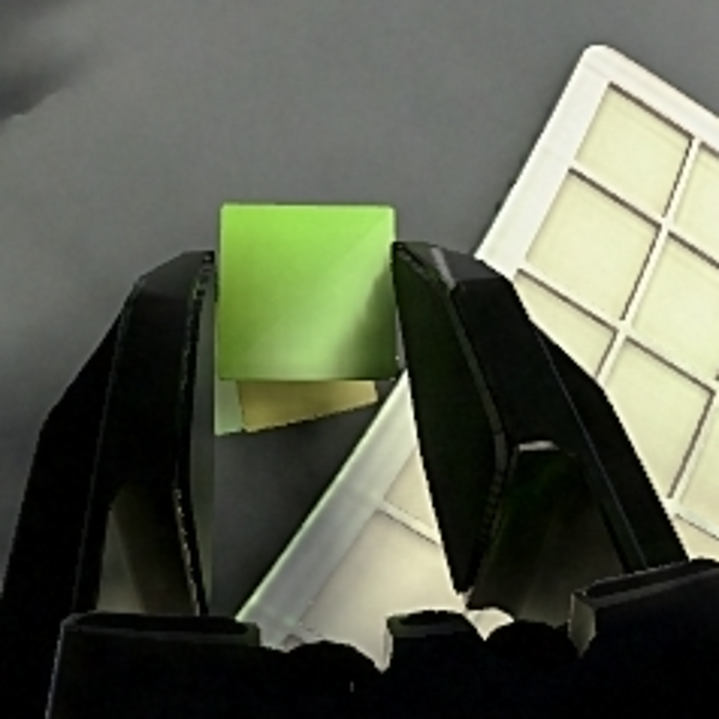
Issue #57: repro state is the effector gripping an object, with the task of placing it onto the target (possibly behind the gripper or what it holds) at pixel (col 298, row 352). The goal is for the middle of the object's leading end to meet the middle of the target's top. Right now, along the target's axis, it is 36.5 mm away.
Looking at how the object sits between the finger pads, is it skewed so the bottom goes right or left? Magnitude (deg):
Hard to tell from this view: probably between 28.0° left and 5.0° right. I'd look again from closer, or from another side.
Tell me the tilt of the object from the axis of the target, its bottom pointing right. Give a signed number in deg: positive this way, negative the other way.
1.2
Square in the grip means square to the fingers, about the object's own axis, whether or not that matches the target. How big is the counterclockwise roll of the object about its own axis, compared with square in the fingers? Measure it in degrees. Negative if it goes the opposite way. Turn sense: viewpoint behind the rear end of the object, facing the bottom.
-1.2
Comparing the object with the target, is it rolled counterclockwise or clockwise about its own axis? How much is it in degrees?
Clockwise, 12.8°
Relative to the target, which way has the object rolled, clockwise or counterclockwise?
Clockwise
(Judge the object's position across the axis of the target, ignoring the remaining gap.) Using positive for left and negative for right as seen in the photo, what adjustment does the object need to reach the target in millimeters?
-2 mm
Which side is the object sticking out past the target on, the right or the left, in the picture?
left
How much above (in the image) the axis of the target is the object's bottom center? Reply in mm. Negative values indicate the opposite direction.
2
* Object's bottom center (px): (306, 294)
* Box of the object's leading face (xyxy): [217, 208, 394, 379]
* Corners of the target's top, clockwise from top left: (218, 302), (346, 276), (379, 401), (245, 431)
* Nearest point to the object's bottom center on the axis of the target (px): (318, 309)
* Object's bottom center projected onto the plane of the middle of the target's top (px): (289, 341)
